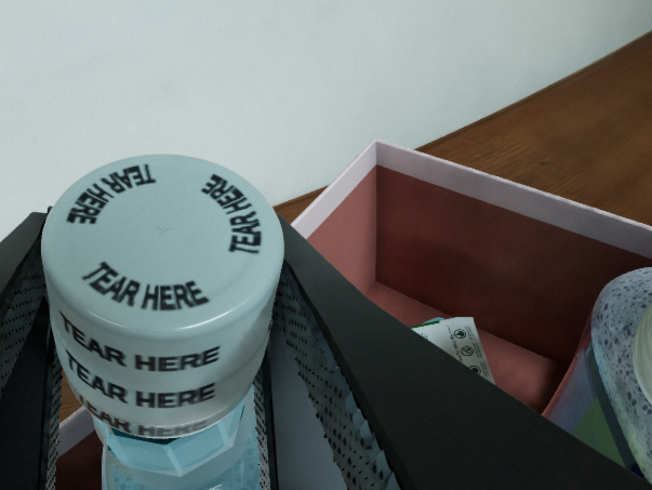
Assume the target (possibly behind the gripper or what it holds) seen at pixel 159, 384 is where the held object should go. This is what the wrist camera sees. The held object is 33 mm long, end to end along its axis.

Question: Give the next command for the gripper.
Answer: Tilt the held object's back end 11° to the left and 8° away from the viewer, pivoting on its leading end. Shift the held object 2 mm to the left and 3 mm toward the viewer. Then guide it straight on.

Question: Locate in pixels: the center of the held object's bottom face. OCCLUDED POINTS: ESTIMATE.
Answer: [160, 354]

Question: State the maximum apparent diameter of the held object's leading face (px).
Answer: 193

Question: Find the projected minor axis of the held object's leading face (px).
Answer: 160

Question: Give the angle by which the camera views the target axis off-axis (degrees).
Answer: 33

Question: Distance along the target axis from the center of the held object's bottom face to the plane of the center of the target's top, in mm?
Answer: 4 mm

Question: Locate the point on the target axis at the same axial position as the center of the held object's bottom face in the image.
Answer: [153, 372]

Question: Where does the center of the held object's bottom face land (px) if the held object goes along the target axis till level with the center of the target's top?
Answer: [165, 366]

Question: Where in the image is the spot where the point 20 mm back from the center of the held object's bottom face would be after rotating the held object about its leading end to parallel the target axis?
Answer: [130, 280]
